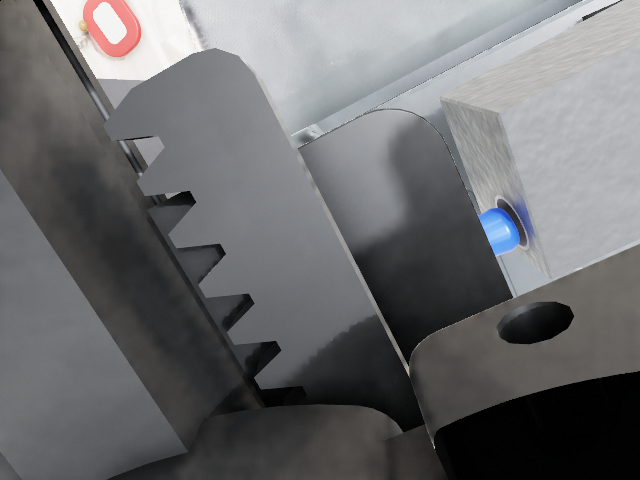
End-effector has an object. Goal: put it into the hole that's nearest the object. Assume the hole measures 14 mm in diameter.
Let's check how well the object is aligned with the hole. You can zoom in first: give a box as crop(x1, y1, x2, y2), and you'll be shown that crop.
crop(470, 150, 570, 250)
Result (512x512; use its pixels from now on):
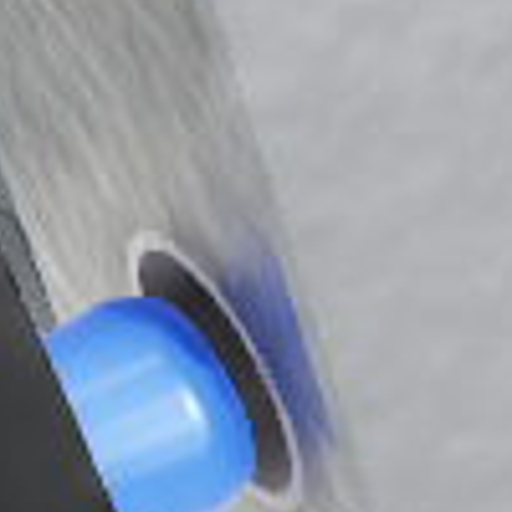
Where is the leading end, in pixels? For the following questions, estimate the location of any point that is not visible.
(205, 385)
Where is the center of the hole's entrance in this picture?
(212, 371)
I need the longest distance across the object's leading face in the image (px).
229
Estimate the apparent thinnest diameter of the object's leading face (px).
61
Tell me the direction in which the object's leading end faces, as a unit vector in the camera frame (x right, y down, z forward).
[0.89, -0.44, -0.13]
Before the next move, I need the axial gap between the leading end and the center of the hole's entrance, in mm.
2
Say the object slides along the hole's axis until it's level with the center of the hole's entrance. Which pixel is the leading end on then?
(233, 372)
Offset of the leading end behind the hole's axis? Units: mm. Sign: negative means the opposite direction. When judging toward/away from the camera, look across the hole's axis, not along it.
-3
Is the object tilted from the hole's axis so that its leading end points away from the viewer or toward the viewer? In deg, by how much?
1° toward
